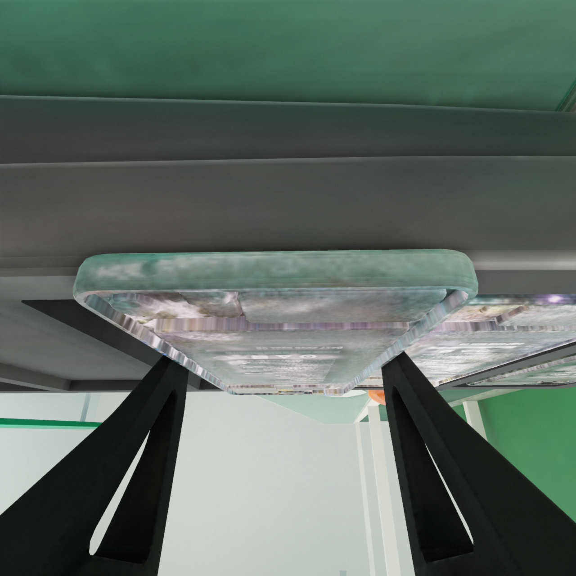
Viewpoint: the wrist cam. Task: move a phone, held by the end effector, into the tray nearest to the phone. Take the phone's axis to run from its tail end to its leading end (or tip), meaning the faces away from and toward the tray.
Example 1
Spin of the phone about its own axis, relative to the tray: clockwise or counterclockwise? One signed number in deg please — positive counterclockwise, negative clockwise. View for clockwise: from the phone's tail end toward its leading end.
+1
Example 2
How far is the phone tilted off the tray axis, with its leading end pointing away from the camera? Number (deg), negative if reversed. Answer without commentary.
0
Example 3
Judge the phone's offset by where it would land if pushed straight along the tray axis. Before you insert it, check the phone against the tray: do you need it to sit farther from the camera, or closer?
Farther
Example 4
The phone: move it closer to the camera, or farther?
Farther
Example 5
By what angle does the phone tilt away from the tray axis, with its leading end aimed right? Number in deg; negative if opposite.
+1
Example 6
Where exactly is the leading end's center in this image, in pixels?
[284, 354]
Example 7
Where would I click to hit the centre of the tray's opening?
[238, 365]
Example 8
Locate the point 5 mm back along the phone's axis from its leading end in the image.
[285, 366]
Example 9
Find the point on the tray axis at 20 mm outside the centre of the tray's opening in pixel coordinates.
[236, 407]
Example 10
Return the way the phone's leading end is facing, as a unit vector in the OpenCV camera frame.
[-0.01, -0.91, 0.42]
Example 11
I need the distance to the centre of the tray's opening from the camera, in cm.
16.5 cm
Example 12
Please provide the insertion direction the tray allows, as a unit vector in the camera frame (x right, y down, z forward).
[-0.02, -0.91, 0.42]
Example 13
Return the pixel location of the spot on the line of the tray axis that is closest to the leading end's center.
[238, 369]
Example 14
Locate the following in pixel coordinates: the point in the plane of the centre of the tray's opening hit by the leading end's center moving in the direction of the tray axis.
[284, 349]
